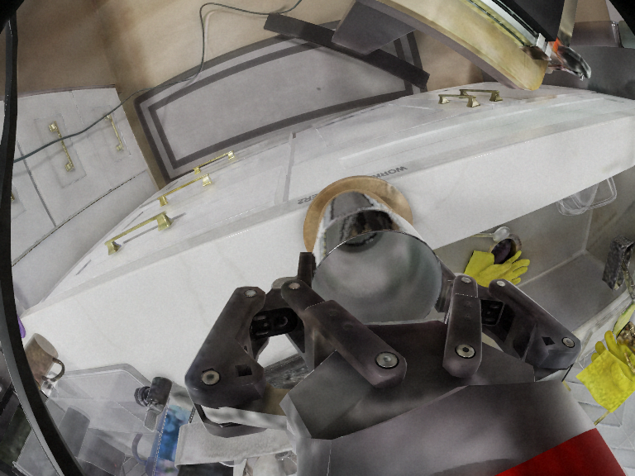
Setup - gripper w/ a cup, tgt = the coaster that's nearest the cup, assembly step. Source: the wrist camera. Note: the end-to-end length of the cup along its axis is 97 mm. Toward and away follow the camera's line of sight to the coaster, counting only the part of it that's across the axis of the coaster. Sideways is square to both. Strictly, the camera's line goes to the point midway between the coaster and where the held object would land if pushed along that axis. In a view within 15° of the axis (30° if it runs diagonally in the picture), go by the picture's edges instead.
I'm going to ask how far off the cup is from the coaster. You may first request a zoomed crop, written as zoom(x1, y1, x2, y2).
zoom(220, 50, 500, 330)
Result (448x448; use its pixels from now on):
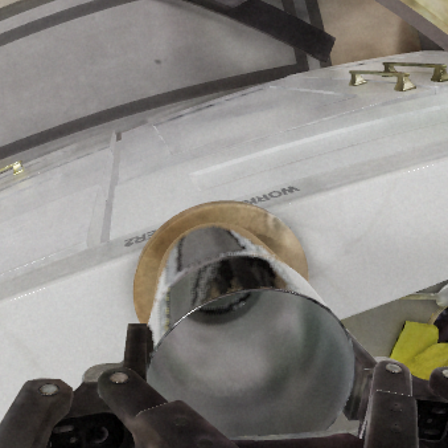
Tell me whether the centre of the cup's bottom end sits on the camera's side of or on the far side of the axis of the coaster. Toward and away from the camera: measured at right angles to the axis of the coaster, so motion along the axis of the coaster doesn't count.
camera's side
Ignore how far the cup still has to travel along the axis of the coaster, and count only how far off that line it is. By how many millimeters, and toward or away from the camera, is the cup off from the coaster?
18 mm toward the camera.
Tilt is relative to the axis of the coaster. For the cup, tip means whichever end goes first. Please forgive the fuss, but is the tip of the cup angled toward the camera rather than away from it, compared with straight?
No
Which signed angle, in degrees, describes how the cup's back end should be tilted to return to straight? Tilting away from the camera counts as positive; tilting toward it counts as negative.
+5.1°
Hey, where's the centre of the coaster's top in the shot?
(224, 293)
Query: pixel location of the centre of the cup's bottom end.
(213, 272)
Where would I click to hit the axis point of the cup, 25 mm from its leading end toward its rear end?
(220, 292)
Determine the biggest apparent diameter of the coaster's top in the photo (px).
180
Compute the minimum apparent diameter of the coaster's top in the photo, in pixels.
157
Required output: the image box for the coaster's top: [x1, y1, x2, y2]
[133, 205, 309, 367]
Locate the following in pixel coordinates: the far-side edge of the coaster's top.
(252, 359)
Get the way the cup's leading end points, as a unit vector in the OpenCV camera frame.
[-0.01, -0.41, 0.91]
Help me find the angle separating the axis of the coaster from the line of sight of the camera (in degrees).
29.8
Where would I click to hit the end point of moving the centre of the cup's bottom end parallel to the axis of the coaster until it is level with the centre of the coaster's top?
(210, 266)
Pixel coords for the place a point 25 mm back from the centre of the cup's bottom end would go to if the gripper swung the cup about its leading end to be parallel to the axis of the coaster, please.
(223, 296)
